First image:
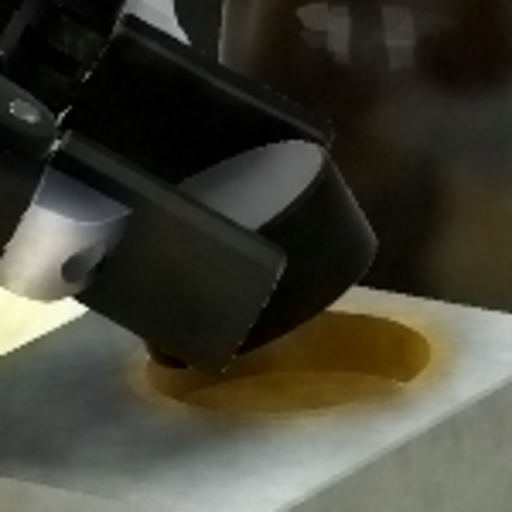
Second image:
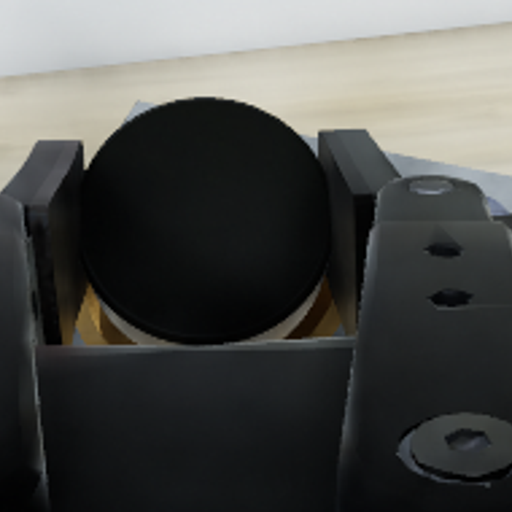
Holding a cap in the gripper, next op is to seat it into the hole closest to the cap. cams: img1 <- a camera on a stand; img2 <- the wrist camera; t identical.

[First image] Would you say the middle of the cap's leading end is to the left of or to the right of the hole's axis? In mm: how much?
left, 3.0 mm
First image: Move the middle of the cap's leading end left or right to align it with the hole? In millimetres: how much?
right, 3.0 mm
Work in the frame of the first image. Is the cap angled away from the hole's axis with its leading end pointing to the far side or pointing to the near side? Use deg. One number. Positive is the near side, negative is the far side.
-1.5
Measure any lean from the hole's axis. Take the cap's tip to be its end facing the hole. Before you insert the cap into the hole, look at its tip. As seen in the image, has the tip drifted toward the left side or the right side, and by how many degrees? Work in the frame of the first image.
The right side, 22.6 degrees
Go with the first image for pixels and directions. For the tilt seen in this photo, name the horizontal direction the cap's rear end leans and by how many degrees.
Left, 22.6°
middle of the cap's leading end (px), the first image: (263, 298)
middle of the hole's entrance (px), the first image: (288, 360)
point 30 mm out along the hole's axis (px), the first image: (274, 175)
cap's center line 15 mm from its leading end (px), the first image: (219, 216)
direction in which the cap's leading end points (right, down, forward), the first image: [0.45, 0.83, 0.33]
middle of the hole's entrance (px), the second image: (210, 268)
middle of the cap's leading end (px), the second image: (206, 245)
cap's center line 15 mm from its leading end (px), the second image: (204, 217)
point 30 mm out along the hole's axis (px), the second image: (182, 150)
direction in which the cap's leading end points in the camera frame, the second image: [0.03, 0.48, 0.88]
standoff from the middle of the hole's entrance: 10.5 mm
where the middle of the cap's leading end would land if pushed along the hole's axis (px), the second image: (215, 282)
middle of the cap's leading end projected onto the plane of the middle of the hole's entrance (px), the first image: (268, 362)
